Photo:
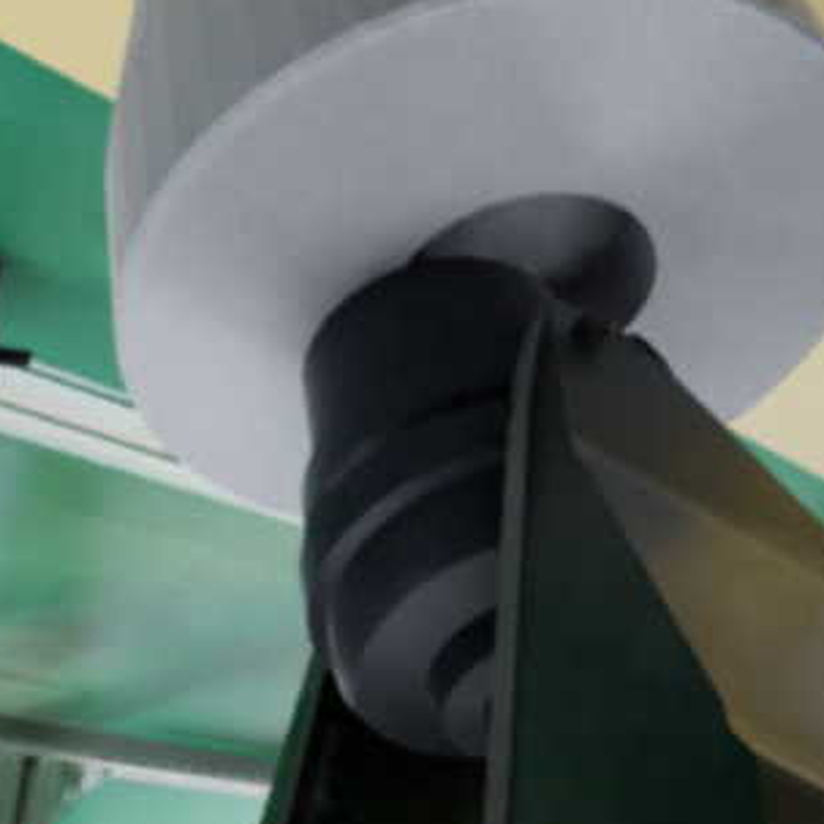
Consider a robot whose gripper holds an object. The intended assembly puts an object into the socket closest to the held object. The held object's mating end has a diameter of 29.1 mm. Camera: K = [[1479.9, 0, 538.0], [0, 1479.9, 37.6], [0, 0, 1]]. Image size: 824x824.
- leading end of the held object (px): x=436, y=360
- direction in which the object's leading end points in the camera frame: [-0.27, -0.52, 0.81]
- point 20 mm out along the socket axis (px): x=575, y=446
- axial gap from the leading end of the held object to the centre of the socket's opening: 3.5 mm
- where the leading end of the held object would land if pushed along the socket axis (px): x=429, y=335
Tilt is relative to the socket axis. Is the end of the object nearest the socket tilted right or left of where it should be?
left
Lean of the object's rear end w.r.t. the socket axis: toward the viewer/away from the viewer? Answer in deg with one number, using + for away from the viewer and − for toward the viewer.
-6
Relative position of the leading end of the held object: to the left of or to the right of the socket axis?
left
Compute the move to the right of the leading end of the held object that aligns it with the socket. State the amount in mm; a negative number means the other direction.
+11.0
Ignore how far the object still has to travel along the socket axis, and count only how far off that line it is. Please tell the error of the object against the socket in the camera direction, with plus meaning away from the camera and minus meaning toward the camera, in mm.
+1.7 mm
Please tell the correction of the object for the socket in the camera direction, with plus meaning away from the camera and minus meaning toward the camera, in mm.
-1.7 mm
